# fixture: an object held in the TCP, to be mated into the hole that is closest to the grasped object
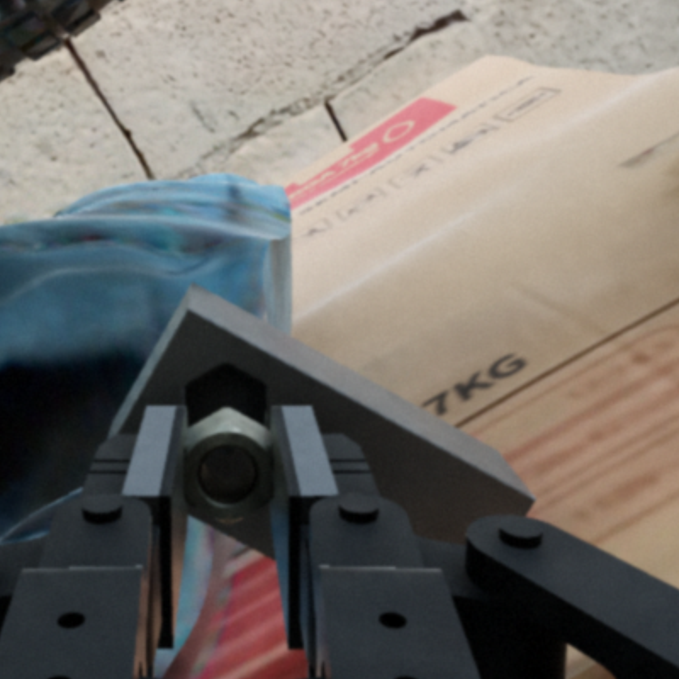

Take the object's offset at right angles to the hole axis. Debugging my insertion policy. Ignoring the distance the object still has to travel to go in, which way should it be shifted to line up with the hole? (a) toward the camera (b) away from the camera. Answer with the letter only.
b
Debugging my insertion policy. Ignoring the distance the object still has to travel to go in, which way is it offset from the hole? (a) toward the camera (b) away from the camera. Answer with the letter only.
a
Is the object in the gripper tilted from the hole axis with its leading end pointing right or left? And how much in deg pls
0°
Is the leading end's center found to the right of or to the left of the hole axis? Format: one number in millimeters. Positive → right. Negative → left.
0.2
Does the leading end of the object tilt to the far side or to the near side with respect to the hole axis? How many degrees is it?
far side, 3°
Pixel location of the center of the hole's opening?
(225, 408)
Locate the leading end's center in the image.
(227, 453)
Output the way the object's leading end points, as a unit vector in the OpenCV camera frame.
[0.00, -0.08, 1.00]
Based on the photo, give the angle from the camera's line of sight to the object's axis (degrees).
19°
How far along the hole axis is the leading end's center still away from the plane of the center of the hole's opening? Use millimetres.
28.5 mm
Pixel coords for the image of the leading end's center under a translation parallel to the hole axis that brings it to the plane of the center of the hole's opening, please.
(226, 399)
